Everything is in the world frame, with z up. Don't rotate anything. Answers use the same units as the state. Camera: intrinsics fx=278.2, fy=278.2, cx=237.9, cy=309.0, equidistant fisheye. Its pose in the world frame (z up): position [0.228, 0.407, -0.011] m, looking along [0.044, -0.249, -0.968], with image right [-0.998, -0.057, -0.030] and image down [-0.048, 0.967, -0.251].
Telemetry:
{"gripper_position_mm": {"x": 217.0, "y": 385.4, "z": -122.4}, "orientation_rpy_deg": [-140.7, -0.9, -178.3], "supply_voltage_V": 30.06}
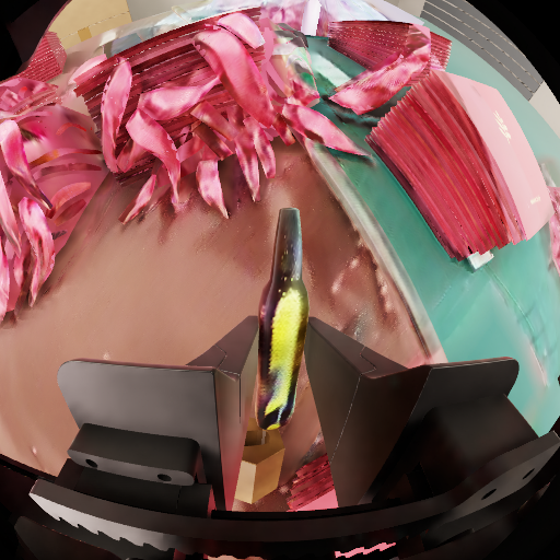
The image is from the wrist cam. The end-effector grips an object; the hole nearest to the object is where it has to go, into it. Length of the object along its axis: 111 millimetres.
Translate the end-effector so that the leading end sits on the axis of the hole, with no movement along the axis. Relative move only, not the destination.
{"x": 11.5, "y": 3.5, "z": 5.4}

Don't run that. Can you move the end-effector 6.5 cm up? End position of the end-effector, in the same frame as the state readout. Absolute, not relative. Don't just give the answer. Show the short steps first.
Now at {"x": 217.0, "y": 385.4, "z": -122.4}
Move by {"x": 0.0, "y": 0.0, "z": 65.0}
x: 217.0 + 0.0 = 217.0
y: 385.4 + 0.0 = 385.4
z: -122.4 + 65.0 = -57.4
Answer: {"x": 217.0, "y": 385.4, "z": -57.4}
